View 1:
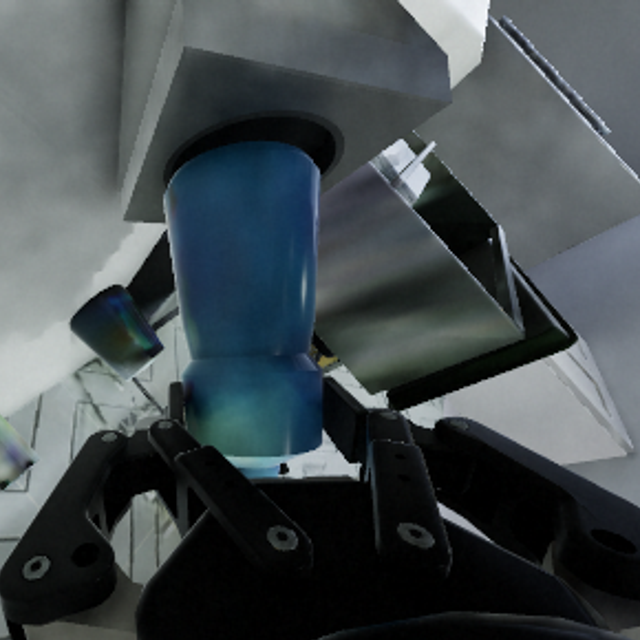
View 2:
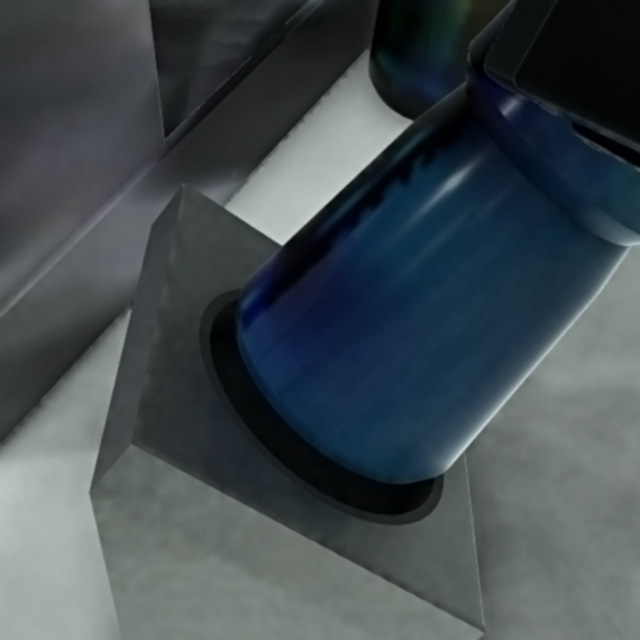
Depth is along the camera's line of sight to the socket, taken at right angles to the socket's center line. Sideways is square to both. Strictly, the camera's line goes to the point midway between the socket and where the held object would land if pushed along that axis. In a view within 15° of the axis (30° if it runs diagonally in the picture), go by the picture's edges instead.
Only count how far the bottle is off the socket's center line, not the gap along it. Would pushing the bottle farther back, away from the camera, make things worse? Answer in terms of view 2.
Yes
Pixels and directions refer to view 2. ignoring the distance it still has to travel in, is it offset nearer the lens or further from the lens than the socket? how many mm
further from the lens, 7.3 mm
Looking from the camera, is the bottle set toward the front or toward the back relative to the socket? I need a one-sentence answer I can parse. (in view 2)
It is set toward the back.
